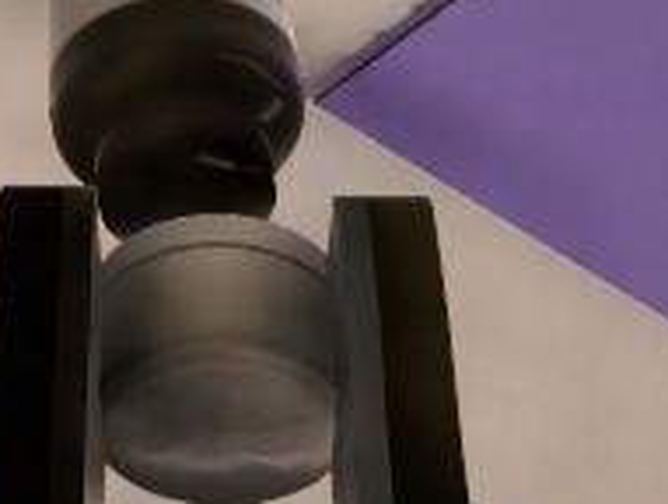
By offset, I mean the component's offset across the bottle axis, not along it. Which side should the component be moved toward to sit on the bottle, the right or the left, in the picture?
left

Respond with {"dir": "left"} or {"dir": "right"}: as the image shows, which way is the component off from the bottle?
{"dir": "right"}

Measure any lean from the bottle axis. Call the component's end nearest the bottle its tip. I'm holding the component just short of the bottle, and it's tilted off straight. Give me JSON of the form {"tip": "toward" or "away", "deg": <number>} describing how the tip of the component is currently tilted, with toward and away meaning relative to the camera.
{"tip": "away", "deg": 5}

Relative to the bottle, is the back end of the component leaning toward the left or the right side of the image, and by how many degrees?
Toward the left side, 4 degrees

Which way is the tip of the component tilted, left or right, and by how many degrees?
Right, 4 degrees
